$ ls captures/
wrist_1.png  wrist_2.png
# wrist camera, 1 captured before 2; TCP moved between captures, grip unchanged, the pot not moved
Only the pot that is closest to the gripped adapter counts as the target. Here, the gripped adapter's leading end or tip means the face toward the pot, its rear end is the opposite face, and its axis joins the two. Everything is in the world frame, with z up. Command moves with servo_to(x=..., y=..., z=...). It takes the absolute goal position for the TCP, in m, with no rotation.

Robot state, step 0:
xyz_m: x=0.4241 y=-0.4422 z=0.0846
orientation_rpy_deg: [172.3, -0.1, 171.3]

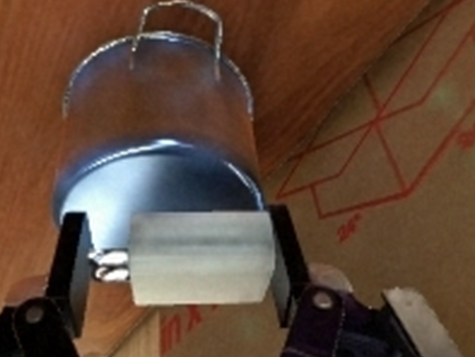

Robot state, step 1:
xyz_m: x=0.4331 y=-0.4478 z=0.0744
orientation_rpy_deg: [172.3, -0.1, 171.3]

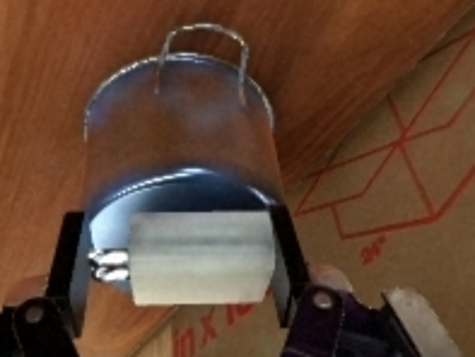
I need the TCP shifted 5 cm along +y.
servo_to(x=0.4331, y=-0.3978, z=0.0744)
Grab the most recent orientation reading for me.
[172.3, -0.1, 171.3]
